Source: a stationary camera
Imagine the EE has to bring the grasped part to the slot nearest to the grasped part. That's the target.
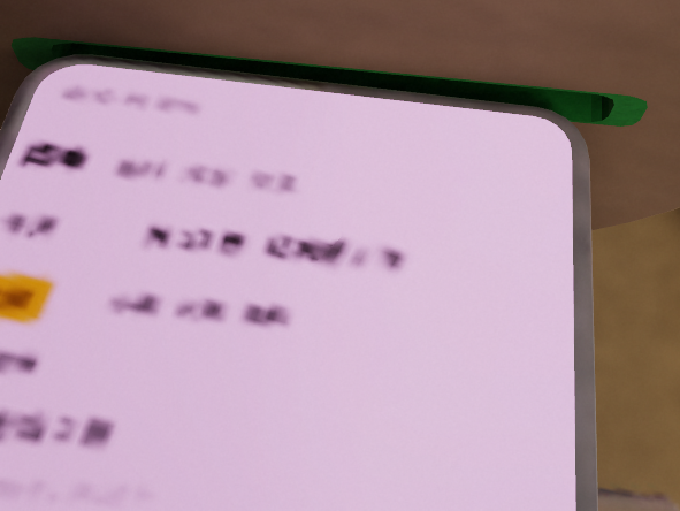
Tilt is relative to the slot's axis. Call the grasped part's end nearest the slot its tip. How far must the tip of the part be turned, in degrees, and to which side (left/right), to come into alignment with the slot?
1.9 degrees, left
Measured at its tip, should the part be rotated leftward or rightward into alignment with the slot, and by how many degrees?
Leftward, 1.9°
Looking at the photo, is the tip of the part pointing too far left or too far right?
It's pointing too far right.
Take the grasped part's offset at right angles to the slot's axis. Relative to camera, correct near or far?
Far
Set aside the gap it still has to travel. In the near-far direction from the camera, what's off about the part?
It's too near the camera.
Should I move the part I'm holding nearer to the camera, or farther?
I should move it farther.
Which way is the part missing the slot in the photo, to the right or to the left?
It's missing it to the left.
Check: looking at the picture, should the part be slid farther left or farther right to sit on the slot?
Farther right
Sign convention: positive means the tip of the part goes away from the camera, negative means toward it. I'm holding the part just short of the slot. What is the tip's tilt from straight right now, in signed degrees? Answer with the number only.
13.1
